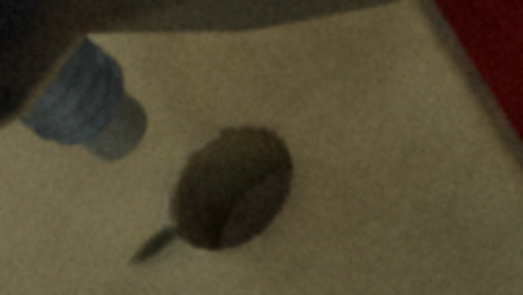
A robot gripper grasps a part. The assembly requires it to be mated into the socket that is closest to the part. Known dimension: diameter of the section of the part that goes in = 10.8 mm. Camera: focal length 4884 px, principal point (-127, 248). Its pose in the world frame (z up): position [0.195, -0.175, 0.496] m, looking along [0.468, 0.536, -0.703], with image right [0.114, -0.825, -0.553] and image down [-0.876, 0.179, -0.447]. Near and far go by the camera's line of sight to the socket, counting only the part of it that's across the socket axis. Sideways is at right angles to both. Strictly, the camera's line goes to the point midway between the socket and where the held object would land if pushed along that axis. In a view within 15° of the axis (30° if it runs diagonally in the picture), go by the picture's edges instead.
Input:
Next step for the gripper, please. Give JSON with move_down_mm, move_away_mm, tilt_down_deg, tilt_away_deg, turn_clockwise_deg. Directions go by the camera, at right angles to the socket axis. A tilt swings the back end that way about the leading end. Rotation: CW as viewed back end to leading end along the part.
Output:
{"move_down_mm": -3.4, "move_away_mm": -4.8, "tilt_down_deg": -2, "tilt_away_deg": -3, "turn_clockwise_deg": 0}
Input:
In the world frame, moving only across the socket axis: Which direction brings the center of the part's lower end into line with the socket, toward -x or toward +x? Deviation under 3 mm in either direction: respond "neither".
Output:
neither
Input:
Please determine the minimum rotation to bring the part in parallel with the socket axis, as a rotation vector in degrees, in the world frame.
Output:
[4, -1, 0]
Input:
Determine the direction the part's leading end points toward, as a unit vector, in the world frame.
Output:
[-0.01, -0.07, -1.00]
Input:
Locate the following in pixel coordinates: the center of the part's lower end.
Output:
(120, 132)
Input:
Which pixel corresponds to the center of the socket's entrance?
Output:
(231, 187)
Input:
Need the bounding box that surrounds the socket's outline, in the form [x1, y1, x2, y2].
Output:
[171, 126, 291, 249]
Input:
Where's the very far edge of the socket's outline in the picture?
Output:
(193, 153)
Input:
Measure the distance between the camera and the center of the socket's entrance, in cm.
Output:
51.1 cm
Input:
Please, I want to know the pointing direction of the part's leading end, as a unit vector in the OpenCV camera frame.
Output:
[0.61, 0.44, 0.66]
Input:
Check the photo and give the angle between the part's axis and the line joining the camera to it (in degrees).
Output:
47
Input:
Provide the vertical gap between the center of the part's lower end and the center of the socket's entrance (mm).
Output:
13
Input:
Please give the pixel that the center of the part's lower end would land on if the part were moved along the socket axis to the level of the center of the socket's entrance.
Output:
(183, 189)
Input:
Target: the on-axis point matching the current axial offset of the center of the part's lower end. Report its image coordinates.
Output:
(168, 130)
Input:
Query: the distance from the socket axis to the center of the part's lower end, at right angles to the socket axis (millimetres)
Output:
6
